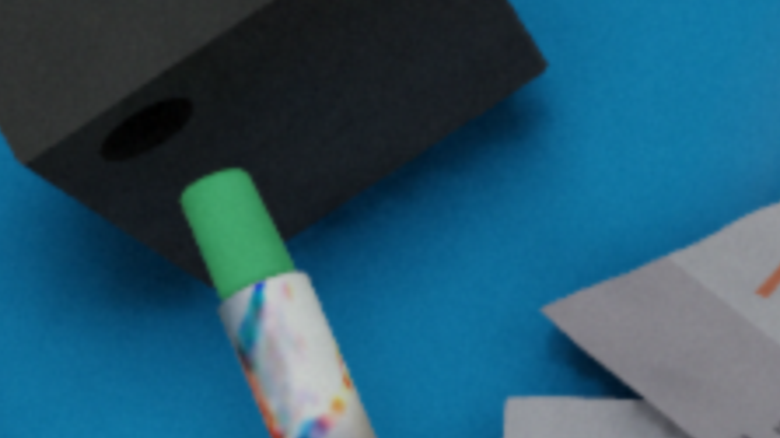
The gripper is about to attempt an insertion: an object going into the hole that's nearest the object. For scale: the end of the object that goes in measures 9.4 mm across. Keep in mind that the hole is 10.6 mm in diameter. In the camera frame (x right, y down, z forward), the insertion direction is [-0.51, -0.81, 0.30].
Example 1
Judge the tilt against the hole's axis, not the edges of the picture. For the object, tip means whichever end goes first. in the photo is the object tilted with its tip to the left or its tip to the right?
right
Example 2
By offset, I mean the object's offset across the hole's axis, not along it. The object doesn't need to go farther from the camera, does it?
Yes, it does.
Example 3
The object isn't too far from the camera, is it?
No, it isn't.
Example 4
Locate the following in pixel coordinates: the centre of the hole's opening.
(147, 129)
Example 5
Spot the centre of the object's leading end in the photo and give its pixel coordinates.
(212, 181)
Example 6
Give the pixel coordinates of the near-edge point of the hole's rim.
(136, 112)
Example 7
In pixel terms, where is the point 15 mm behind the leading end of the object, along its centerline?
(269, 320)
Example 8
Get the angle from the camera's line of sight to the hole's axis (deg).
68
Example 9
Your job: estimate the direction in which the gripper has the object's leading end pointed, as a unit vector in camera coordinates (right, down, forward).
[-0.39, -0.90, 0.21]
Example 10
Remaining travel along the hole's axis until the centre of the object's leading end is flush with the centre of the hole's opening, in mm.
9.1 mm
